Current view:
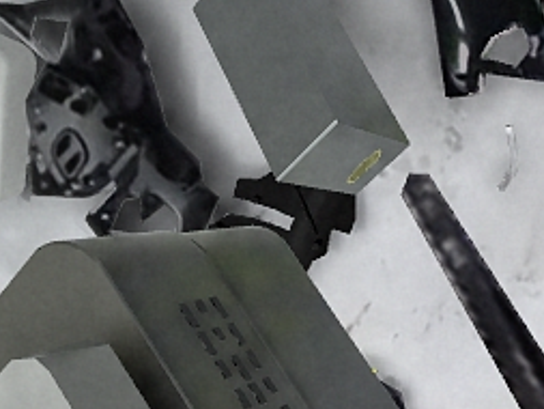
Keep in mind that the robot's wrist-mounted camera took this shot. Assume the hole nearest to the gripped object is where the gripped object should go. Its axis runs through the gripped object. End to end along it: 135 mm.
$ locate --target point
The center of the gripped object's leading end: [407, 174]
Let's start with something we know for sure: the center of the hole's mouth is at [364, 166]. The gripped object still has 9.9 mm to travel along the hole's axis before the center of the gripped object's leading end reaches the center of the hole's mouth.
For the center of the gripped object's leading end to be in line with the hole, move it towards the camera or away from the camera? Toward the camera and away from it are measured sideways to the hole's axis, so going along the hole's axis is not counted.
away

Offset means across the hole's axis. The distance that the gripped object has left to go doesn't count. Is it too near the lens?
Yes

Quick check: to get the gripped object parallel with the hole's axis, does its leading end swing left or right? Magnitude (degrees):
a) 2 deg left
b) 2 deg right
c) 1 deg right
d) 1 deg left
b

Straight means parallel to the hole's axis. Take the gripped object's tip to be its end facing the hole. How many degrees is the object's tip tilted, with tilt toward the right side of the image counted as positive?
-2°

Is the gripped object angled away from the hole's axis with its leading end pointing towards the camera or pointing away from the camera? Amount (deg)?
towards, 1 deg

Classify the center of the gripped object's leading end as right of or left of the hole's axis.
right

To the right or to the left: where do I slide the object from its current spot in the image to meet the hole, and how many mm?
To the left, 10 mm
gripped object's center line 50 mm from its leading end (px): [498, 323]
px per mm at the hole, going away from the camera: 1.8
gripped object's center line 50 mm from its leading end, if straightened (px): [493, 325]
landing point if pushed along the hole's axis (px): [392, 147]
